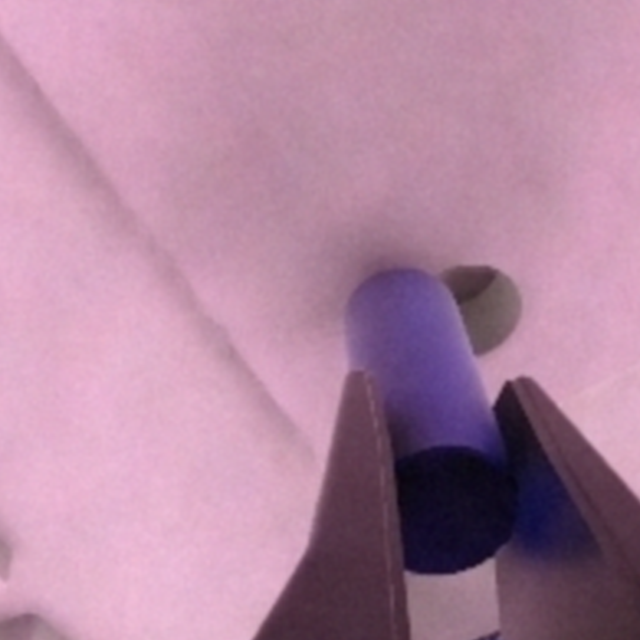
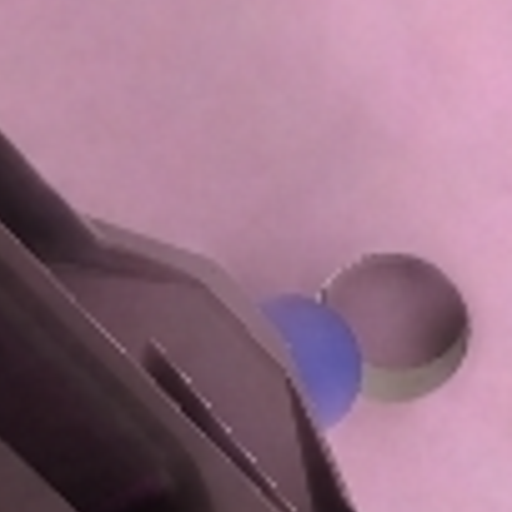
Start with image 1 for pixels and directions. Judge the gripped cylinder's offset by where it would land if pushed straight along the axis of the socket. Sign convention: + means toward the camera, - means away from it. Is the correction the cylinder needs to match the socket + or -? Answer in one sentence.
The correction is -.
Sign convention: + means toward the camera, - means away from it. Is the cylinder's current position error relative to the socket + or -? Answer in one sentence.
The error is +.
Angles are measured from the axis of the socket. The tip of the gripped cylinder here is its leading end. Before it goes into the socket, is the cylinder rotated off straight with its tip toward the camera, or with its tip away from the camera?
It's rotated with its tip away from the camera.
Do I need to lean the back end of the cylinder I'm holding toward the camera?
No.
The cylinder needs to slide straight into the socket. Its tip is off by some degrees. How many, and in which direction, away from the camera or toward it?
13 degrees, away from the camera.
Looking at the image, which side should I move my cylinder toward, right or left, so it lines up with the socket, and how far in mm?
Right, 9 mm
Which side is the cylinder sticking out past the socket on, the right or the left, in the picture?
left
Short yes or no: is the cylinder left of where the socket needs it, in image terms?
Yes
